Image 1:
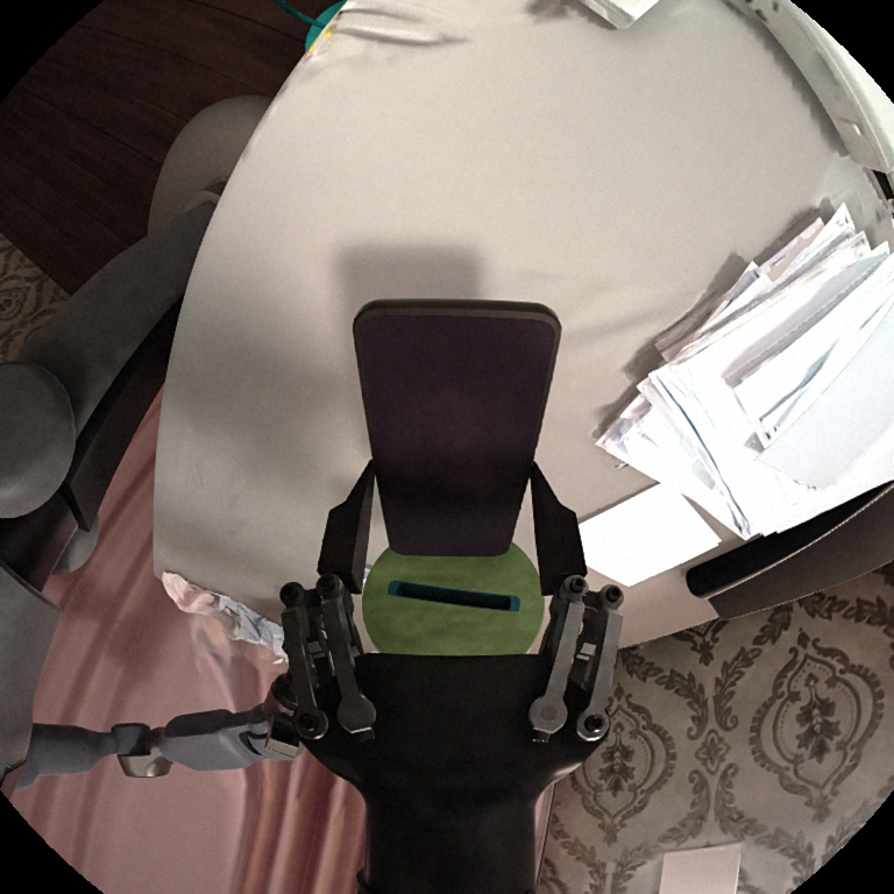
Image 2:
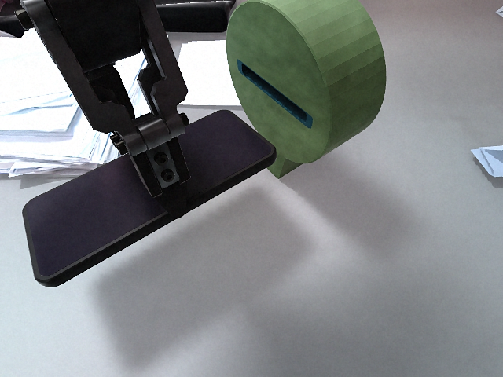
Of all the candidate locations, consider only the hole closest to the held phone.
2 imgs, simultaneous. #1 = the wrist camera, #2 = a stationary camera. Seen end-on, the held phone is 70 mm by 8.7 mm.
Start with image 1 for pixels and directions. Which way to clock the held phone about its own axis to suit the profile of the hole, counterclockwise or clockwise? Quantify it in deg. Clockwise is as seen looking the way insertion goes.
clockwise, 9 degrees
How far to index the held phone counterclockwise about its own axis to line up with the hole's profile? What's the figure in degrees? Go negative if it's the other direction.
-9
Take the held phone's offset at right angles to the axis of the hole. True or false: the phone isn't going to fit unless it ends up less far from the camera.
True
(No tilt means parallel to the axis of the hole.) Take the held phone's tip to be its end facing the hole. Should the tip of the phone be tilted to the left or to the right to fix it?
The tip should be tilted to the right.
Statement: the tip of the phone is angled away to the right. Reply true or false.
false
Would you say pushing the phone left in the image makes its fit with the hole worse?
Yes
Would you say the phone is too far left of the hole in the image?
Yes
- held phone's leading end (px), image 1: (449, 551)
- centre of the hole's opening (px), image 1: (453, 596)
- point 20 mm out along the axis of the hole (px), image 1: (453, 582)
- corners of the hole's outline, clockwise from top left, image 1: (398, 581), (511, 596), (510, 610), (395, 594)
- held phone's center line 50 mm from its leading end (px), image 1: (451, 500)
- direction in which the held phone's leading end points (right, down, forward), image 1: [-0.01, 0.71, 0.70]
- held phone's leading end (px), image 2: (252, 130)
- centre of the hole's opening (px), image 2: (271, 91)
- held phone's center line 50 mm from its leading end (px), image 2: (190, 162)
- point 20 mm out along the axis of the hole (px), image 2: (247, 103)
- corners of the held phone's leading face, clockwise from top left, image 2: (228, 107), (278, 147), (279, 156), (230, 116)
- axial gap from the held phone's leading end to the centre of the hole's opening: 21.3 mm
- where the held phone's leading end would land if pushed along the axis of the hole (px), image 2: (275, 117)
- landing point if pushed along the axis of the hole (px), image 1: (449, 568)
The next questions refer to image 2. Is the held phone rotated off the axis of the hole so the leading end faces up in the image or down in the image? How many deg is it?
down, 1 degree
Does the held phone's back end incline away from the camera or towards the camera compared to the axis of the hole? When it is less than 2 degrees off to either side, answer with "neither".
neither
